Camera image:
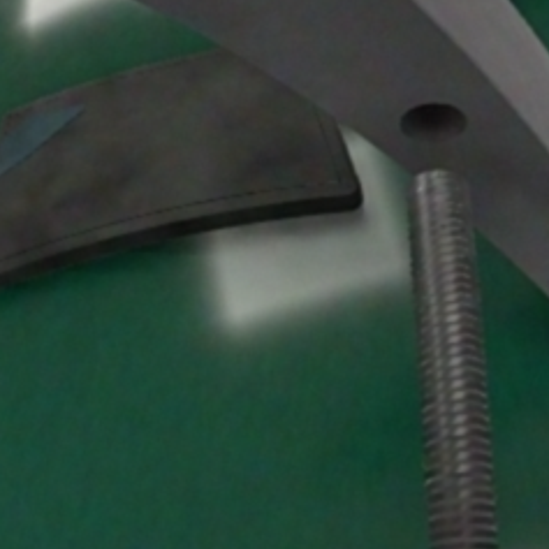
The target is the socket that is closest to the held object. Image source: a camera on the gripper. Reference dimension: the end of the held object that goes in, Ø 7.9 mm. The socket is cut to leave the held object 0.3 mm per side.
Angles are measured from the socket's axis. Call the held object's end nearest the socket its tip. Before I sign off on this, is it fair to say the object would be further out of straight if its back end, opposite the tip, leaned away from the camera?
No
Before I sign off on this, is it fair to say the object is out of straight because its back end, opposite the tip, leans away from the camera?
No
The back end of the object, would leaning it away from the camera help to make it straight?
Yes
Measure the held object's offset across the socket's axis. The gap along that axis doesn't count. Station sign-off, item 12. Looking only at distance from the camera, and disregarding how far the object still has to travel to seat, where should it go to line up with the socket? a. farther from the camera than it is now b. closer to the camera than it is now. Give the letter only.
b
